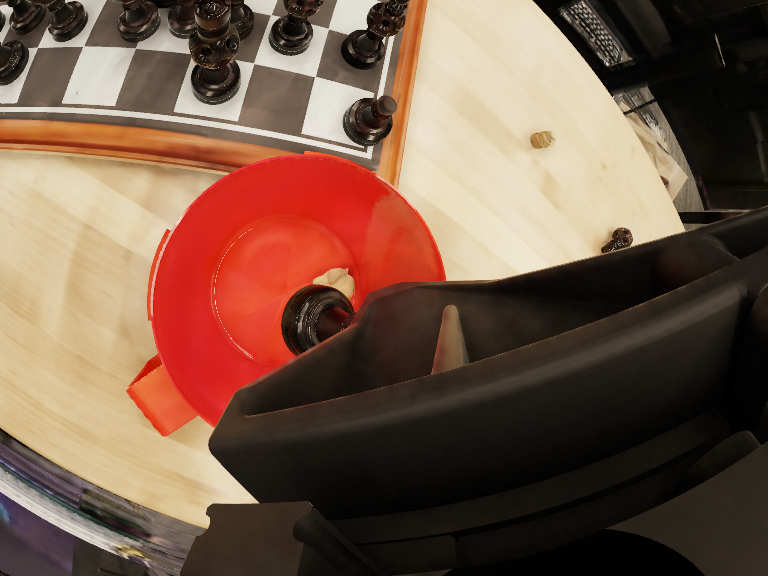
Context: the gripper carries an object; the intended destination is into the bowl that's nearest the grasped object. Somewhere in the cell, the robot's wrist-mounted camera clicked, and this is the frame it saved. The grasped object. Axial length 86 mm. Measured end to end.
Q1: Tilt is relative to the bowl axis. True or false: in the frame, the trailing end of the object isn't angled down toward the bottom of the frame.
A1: True

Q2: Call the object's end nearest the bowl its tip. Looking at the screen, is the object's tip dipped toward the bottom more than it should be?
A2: Yes

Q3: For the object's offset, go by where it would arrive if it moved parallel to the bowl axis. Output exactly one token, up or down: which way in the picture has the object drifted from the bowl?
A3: down

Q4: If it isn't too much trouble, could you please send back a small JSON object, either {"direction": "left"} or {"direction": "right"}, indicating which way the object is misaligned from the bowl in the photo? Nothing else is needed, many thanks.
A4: {"direction": "left"}

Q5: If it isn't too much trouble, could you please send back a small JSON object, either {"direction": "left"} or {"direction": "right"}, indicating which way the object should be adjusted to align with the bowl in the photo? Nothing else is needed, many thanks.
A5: {"direction": "right"}

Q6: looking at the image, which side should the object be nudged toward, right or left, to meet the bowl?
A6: right

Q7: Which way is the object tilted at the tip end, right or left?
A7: Left

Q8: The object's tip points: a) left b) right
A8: a

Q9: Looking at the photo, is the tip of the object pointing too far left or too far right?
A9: It's pointing too far left.
